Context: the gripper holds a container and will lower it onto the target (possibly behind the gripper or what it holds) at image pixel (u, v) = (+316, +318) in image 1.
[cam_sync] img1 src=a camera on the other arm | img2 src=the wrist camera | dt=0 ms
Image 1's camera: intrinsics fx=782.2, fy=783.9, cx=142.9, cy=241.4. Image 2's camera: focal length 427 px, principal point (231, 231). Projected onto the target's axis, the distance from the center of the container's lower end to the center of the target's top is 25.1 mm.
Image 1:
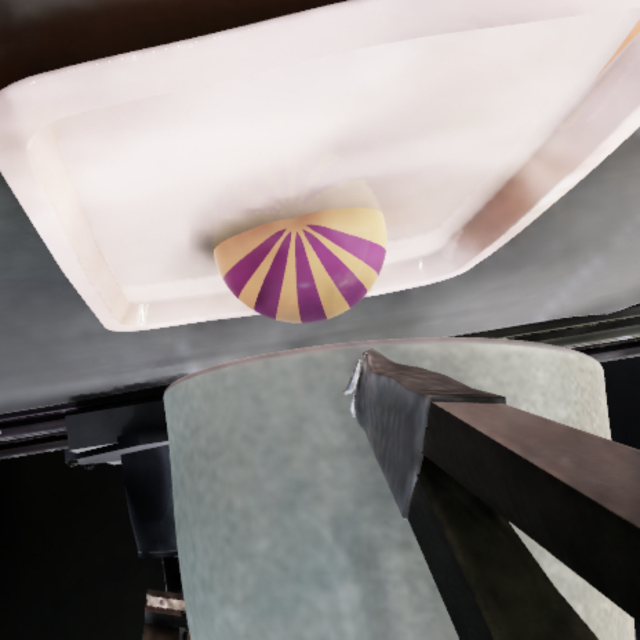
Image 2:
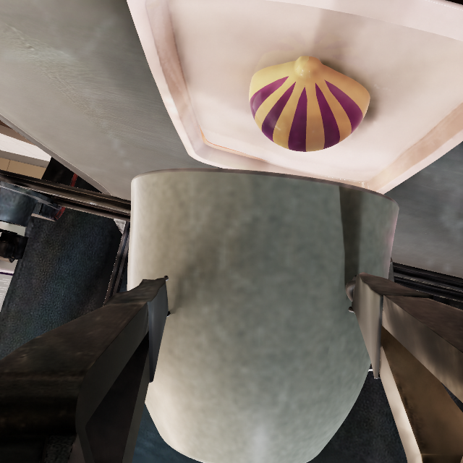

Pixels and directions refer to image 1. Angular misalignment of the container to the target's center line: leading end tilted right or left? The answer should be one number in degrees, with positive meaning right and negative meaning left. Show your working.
Leading end at (370, 387)
50 mm back along its center line: (390, 566)
If it were straight, that would be at (412, 563)
The difference has a component of 22.5 px left
At about 3.67 px/mm, that's 22.5 / 3.67 = 6.1 mm
Its rear end leans asin(6.1 / 50) = 7° that way, so its leading end points right
=> 7

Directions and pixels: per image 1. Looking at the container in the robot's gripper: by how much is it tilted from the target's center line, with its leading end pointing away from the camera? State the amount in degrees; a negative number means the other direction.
5

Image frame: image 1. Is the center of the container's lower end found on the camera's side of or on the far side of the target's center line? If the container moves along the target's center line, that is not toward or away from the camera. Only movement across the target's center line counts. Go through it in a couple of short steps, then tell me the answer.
Image 1: leading end at (370, 387), target at (316, 318)
Image 2: leading end at (262, 197), target at (295, 146)
Let g be the gap along the axis, d the offset away from image 1's camera, and s the offset to the right in image 1
s ≈ 11.3 mm
In image 1 it looks 23.3 mm out along the axis: 0.98 g + 0.18 d = 23.3
In image 2 it looks 26.6 mm out along the axis: 0.94 g - 0.34 d + 0.05 s = 26.6
Solving: g = 25.1 mm, d = -7.2 mm
=> Camera's side

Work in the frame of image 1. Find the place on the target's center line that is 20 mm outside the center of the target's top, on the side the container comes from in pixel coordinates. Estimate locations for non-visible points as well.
(330, 379)

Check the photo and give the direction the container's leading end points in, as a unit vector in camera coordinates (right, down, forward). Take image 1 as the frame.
[-0.01, -0.93, 0.37]

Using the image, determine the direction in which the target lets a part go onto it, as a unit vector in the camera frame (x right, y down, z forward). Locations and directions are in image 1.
[-0.15, -0.94, 0.31]

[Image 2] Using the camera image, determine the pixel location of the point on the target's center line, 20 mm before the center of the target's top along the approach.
(286, 187)

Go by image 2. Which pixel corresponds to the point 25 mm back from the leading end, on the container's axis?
(257, 248)

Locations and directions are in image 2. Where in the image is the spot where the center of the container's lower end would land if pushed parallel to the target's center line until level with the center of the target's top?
(273, 148)

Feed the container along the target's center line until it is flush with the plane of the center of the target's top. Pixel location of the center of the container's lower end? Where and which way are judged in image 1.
(351, 306)
